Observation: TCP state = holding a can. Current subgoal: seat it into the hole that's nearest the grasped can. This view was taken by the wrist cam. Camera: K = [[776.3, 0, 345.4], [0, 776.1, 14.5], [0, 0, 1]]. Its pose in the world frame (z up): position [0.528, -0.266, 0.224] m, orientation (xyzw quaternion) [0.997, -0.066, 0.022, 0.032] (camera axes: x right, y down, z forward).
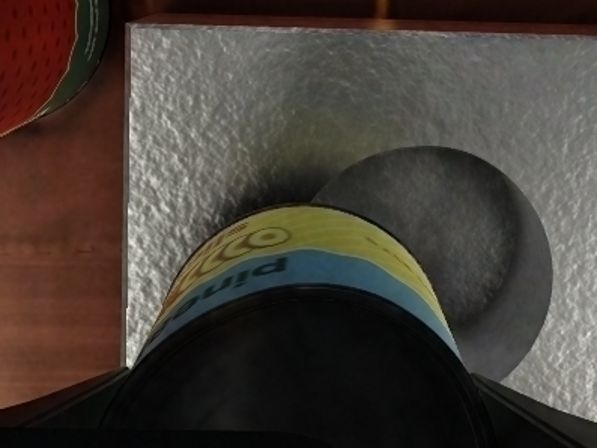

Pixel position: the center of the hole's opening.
(419, 279)
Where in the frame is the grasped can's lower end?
(302, 346)
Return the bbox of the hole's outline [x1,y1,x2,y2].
[284, 146, 552, 410]
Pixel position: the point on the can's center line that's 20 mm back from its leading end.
(299, 390)
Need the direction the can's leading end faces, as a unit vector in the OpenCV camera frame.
[-0.03, -0.01, 1.00]
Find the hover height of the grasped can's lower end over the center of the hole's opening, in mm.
14
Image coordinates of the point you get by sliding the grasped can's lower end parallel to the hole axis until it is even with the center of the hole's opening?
(302, 318)
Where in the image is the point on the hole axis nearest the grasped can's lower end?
(427, 303)
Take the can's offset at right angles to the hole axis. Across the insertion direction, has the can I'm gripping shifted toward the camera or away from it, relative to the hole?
It has shifted away from the camera.
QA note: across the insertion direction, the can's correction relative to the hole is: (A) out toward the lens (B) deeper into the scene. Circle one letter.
A
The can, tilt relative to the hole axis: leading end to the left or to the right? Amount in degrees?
1 deg right
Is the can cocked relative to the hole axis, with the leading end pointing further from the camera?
yes
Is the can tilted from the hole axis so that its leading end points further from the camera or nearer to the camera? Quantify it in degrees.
3 deg further
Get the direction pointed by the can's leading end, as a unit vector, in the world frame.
[0.01, -0.06, -1.00]
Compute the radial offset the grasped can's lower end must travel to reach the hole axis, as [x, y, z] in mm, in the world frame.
[29.0, 5.4, 0.0]
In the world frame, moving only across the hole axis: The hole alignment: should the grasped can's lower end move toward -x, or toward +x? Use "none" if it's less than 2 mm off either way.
+x
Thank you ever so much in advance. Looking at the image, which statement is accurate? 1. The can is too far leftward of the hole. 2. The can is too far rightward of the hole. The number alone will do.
1
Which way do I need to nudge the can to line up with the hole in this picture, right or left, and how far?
Right, 29 mm
